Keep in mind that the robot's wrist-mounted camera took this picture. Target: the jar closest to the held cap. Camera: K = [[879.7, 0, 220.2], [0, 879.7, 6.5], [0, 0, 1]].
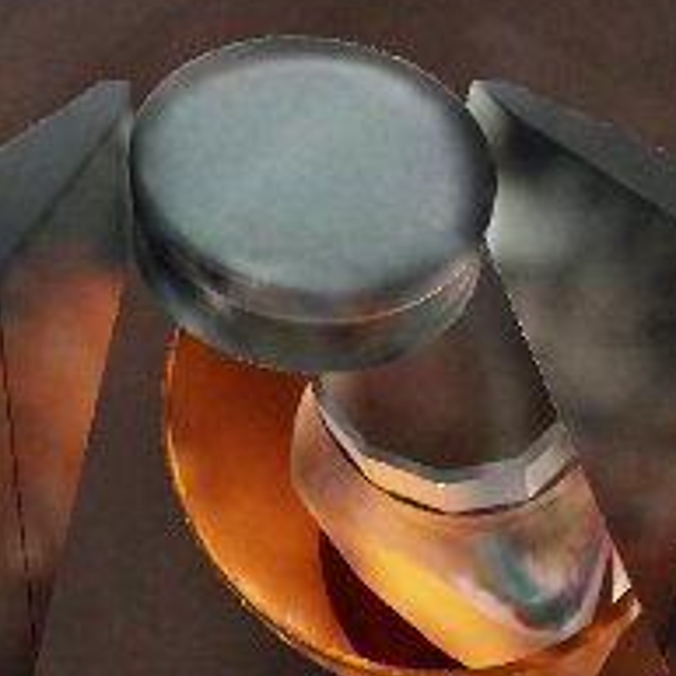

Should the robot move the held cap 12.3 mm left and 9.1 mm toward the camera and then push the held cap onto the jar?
No. That move goes the wrong way. Tilt the held cap's back end 17° left and 6° toward the camera, pivoting on its lower end. Move the held cap 12.3 mm right and 9.1 mm toward the camera. Then slide it straight on.
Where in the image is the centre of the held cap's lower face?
x=303, y=218
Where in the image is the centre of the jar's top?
x=441, y=331
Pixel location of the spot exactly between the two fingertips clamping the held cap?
x=283, y=122
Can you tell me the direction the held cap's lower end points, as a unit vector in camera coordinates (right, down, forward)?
[-0.01, 0.83, 0.56]
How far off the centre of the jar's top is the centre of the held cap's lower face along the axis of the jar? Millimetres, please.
17.9 mm
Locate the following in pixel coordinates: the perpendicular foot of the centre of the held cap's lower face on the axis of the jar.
x=424, y=255
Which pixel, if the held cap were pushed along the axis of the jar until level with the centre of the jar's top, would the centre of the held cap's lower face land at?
x=330, y=293
